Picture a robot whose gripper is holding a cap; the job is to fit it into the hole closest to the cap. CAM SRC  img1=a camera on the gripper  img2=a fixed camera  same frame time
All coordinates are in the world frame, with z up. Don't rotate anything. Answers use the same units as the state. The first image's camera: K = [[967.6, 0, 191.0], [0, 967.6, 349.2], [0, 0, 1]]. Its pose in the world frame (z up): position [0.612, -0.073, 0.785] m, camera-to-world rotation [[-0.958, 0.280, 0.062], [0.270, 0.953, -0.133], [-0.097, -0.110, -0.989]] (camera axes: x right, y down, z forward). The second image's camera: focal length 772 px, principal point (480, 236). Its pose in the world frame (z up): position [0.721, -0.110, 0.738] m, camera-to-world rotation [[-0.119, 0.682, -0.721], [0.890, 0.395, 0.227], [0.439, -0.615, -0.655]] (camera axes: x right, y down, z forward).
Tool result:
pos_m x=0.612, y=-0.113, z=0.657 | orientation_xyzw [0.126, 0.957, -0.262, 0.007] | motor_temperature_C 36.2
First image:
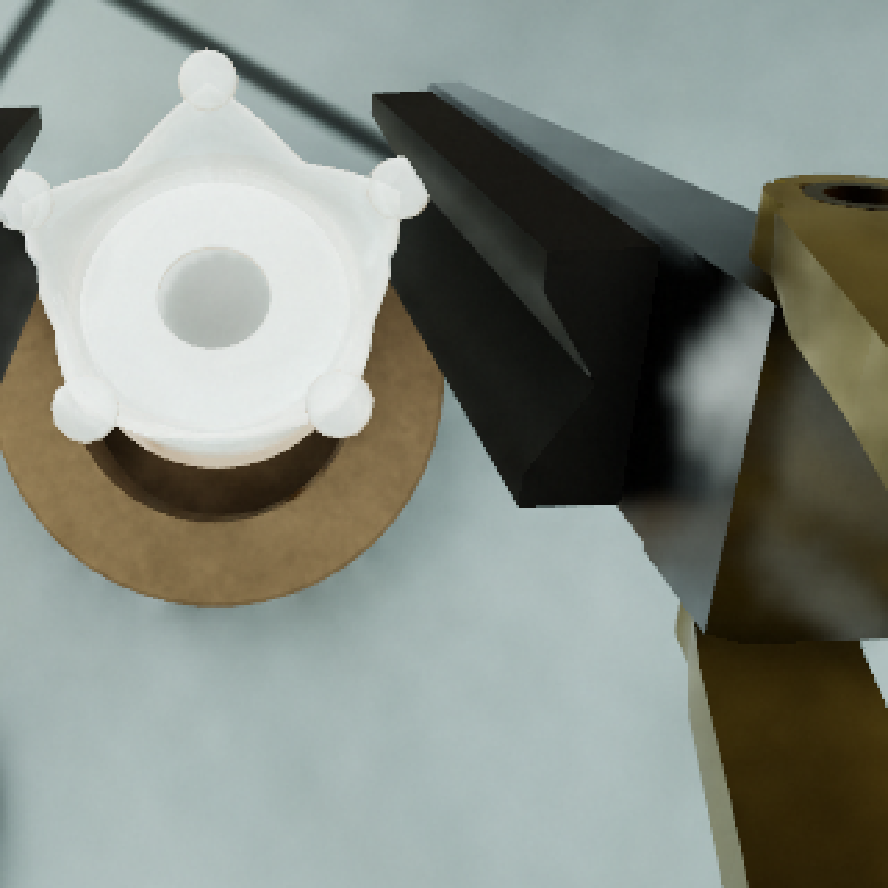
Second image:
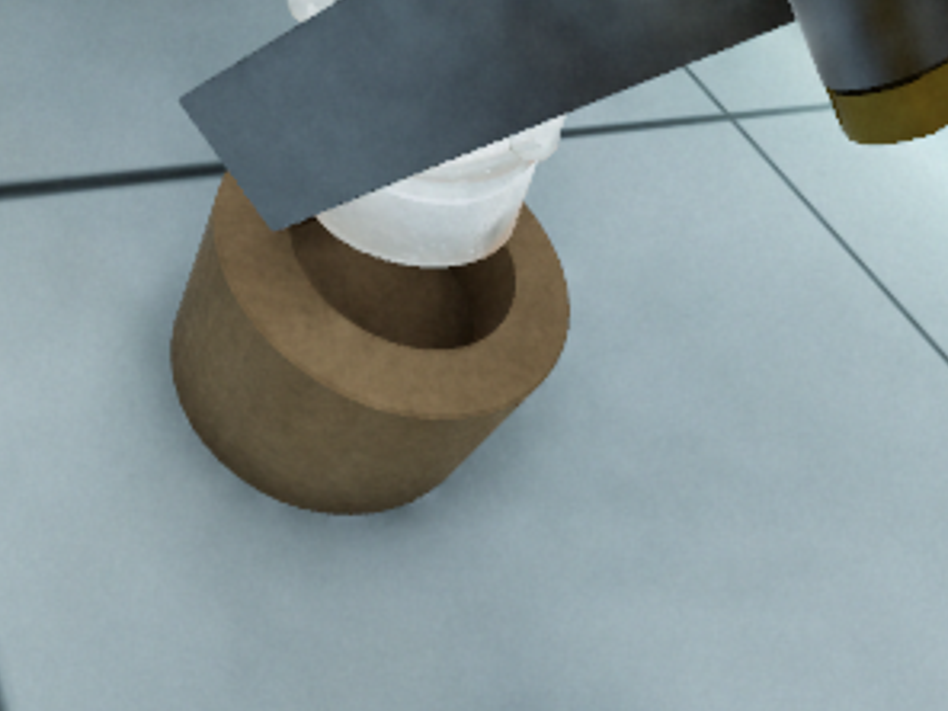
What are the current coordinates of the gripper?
x=0.612, y=-0.113, z=0.657
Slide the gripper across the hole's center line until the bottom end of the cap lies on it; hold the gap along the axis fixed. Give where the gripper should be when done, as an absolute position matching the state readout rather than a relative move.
x=0.615, y=-0.109, z=0.657
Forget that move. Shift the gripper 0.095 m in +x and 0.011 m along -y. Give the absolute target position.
x=0.707, y=-0.124, z=0.657
